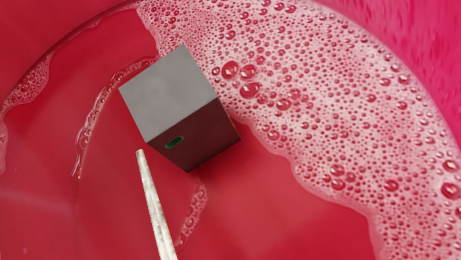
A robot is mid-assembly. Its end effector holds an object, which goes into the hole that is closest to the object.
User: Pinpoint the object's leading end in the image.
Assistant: (139, 150)
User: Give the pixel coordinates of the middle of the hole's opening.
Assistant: (174, 142)
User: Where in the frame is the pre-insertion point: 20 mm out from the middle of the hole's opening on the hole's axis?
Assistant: (194, 179)
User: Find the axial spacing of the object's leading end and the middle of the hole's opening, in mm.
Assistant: 3 mm
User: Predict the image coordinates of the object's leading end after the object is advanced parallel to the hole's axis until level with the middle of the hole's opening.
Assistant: (136, 145)
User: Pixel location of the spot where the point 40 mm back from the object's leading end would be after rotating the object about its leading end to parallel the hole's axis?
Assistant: (181, 238)
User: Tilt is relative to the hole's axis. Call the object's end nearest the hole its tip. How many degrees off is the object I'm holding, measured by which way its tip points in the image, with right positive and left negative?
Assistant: 8°
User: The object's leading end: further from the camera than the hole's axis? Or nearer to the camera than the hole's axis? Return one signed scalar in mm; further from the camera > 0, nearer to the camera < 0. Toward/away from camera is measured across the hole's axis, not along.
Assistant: -14
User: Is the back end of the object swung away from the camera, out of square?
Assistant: No
